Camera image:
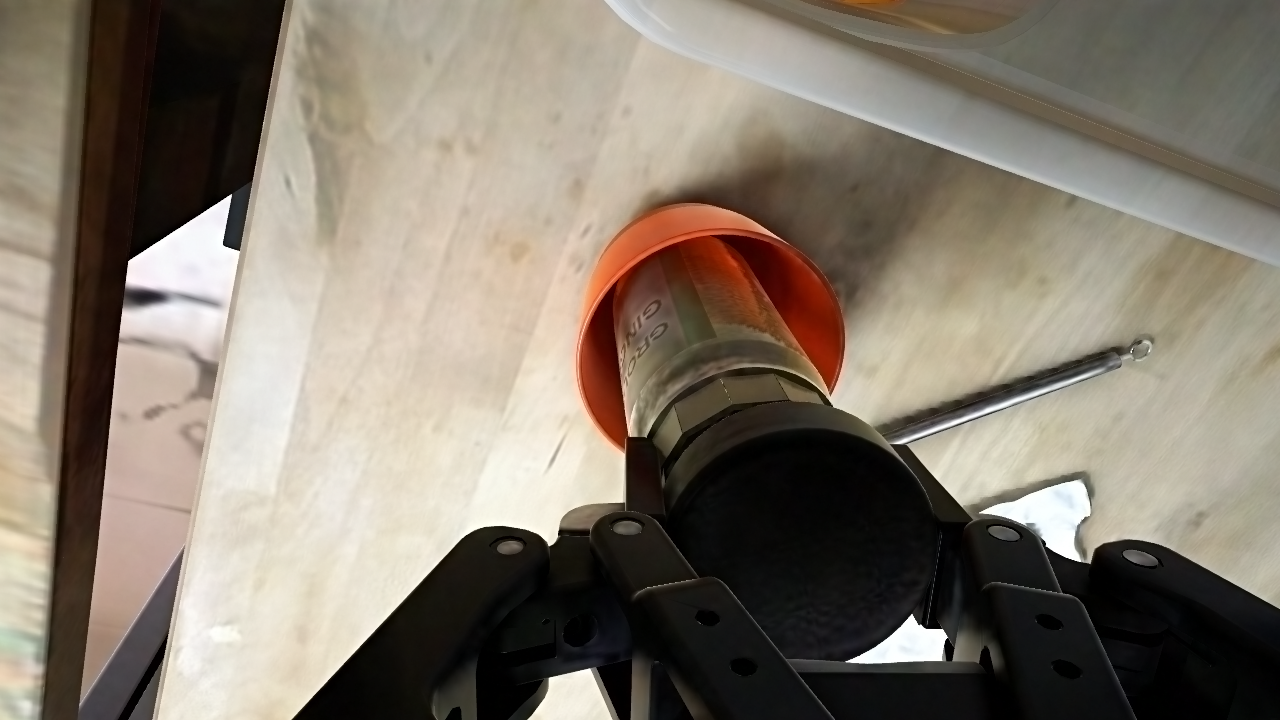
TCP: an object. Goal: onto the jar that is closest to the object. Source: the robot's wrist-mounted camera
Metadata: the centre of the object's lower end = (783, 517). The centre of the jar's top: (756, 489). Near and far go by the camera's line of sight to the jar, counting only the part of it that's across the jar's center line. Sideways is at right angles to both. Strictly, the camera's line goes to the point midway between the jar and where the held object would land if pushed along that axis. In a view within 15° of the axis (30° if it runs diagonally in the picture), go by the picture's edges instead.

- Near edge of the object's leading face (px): (737, 408)
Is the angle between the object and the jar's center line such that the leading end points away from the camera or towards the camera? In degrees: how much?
11 deg away
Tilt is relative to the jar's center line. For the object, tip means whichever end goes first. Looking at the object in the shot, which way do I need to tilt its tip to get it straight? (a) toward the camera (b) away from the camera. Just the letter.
a
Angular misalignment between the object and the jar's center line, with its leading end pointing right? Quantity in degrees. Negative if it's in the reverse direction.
1
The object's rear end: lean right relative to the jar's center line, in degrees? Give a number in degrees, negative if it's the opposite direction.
-1
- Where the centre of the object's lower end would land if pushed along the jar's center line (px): (768, 485)
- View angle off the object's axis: 31 deg
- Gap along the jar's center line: 10.6 mm
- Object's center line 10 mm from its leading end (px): (794, 544)
